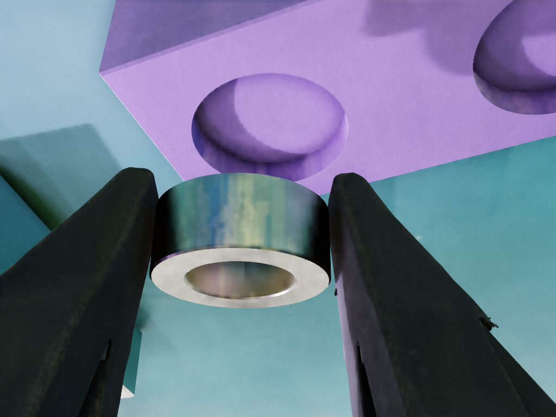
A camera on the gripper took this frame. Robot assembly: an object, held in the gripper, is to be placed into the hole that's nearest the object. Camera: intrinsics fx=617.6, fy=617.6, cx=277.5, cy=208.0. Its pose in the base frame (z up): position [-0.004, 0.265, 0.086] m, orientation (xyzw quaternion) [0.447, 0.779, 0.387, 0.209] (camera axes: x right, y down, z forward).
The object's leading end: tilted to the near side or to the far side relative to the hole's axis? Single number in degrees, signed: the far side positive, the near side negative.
-12

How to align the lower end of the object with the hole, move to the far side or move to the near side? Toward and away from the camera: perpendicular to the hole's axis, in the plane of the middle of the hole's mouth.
far side
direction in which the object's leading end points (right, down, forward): [0.01, -0.90, 0.44]

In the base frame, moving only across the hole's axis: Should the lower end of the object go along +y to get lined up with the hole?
yes

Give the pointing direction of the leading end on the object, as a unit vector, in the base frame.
[-0.18, -0.08, -0.98]
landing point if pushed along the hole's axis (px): (245, 84)
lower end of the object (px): (243, 214)

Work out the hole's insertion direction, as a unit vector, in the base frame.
[0.00, 0.00, -1.00]

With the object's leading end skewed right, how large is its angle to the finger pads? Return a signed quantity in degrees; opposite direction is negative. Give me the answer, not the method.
0
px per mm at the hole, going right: 5.3
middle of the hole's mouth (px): (270, 134)
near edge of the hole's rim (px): (271, 72)
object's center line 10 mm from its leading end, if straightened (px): (241, 272)
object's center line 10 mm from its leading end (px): (240, 278)
